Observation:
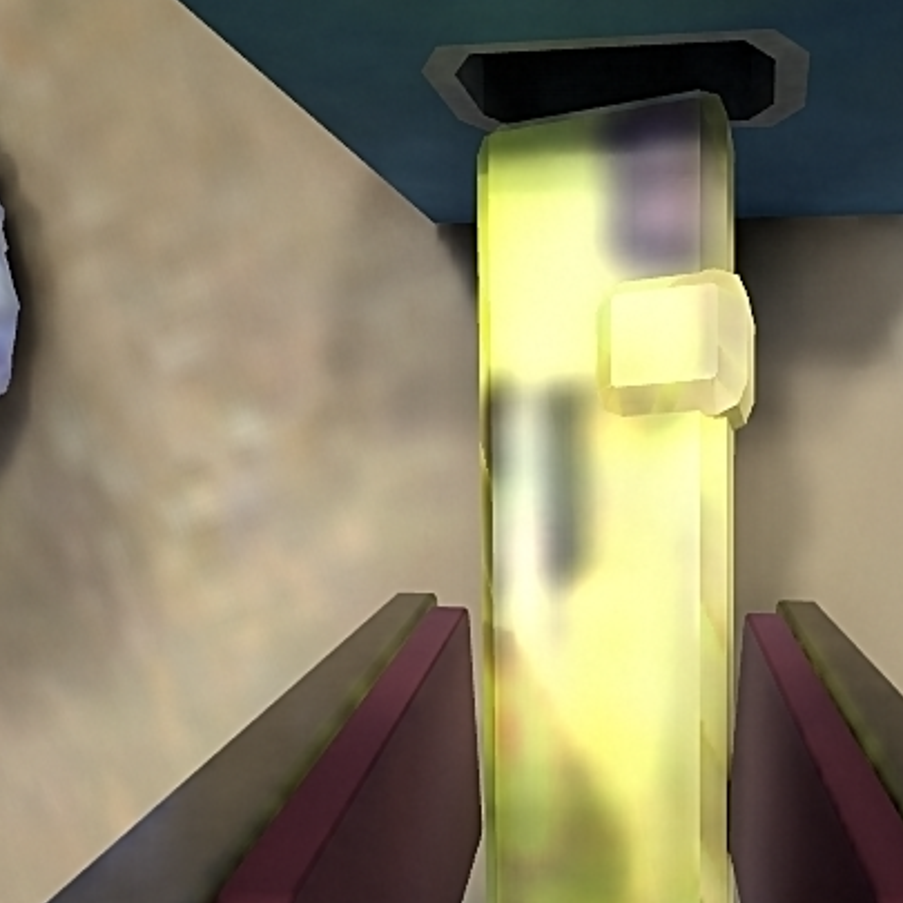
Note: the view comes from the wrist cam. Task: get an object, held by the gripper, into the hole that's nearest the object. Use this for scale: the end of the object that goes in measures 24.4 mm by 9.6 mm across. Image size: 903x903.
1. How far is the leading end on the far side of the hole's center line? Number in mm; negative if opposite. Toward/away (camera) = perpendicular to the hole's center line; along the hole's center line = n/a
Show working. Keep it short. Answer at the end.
Leading end at (605, 126), hole at (618, 89)
Gap along the axis ≈ 2.1 mm
Pushed straight in, it lands at (605, 101)
Its miss has a component of 12.6 px further from the camera
Scale that way ≈ 5.29 px/mm
Offset = 12.6 / 5.29 = 2.4 mm
Final answer: +2.4
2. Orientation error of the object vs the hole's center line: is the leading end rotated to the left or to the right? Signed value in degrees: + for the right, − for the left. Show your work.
Leading end at (605, 126)
50 mm back along its center line: (607, 645)
If it were straight, that would be at (596, 639)
The difference has a component of 11.7 px to the right
At about 9.46 px/mm, that's 11.7 / 9.46 = 1.2 mm
Its back end leans asin(1.2 / 50) = 1° that way, so its leading end points to the left
Final answer: -1
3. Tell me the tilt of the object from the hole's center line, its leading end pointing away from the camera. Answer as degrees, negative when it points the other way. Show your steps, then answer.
If it were straight, the object would be seen about 68° from end-on
It's seen about 56° from end-on
Its back end leans 68 - 56 = 12° nearer to the camera, so its leading end points further from the camera
Final answer: +12
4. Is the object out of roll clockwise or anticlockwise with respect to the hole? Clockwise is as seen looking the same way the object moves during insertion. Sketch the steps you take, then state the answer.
Across its leading end, its midline runs from (492, 146) to (726, 106)
Matched to the hole, that would run from (488, 139) to (727, 113)
So it's rolled about 5° anticlockwise
Final answer: anticlockwise
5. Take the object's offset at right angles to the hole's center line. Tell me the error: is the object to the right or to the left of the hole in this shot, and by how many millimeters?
To the left, 1.2 millimeters
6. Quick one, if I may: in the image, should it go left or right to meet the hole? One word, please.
right
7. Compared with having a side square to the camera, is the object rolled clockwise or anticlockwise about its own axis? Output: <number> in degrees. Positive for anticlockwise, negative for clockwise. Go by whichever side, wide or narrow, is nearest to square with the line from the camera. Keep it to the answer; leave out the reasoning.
+16
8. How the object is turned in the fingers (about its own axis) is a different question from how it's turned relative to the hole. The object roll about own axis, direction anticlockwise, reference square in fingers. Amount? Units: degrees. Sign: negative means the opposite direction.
+15
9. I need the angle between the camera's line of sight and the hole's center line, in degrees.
66 deg
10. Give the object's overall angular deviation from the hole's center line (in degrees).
12 deg
